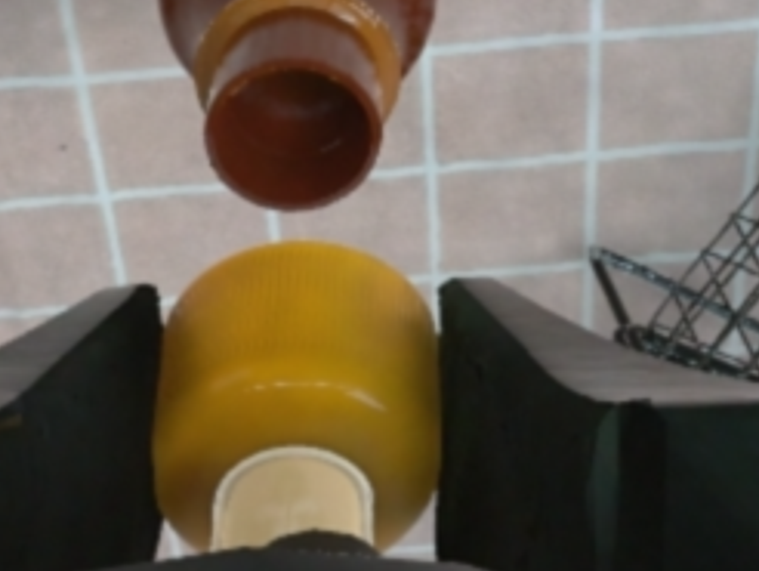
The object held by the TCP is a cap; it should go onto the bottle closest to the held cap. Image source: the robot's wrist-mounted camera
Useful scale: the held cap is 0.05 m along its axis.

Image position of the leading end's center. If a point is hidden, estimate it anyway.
(300, 350)
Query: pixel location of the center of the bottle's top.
(293, 138)
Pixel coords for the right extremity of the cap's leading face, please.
(437, 350)
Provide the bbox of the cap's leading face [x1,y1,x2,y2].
[161, 237, 437, 451]
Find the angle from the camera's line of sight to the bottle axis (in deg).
31.1°
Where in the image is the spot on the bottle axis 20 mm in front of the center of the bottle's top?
(290, 224)
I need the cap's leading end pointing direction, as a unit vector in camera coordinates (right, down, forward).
[-0.05, -0.43, 0.90]
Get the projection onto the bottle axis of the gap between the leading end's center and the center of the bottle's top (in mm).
30.0 mm
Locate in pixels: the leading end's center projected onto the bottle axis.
(288, 276)
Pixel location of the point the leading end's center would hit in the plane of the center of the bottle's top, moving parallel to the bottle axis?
(303, 203)
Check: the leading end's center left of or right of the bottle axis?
right
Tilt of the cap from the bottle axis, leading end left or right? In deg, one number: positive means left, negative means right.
0.2
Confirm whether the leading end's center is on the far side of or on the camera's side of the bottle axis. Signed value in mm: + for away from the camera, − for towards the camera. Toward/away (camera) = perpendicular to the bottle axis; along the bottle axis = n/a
10.6
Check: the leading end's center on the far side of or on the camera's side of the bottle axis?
far side
